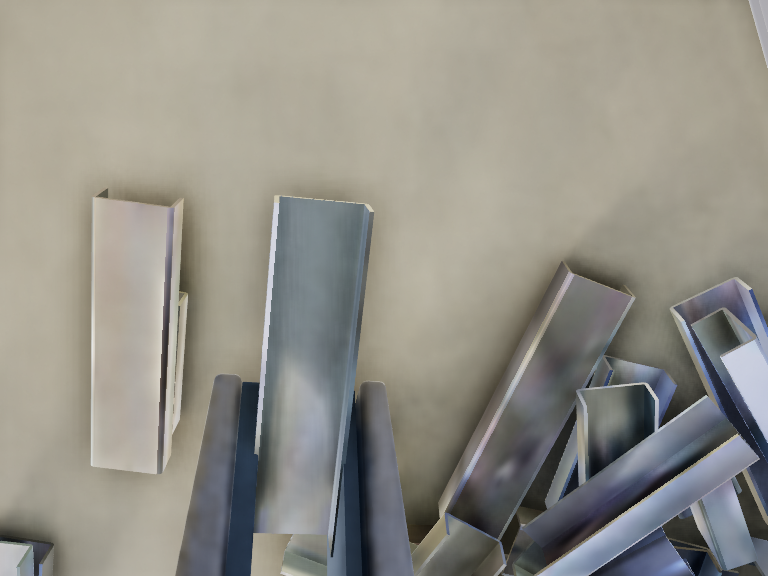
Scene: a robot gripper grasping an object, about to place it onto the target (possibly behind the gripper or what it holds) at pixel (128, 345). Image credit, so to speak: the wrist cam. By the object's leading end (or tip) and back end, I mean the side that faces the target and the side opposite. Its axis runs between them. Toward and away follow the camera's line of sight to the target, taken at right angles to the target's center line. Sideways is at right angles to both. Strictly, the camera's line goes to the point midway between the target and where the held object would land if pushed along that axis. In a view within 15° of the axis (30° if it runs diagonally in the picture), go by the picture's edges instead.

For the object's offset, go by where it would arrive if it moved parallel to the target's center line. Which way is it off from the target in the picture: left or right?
Right

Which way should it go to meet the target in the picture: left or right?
Left

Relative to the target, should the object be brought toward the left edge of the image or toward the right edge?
It should be brought toward the left edge.

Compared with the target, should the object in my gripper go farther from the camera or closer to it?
It should go farther from the camera.

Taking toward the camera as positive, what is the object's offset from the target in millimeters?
16.7 mm

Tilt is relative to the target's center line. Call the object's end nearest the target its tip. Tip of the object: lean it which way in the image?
Right

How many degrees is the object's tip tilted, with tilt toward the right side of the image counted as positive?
-5°

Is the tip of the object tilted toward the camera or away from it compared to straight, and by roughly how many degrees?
Away from the camera, 8°

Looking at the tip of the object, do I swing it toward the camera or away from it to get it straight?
Toward

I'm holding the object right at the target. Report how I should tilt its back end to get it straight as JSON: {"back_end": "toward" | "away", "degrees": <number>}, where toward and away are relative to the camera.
{"back_end": "away", "degrees": 8}
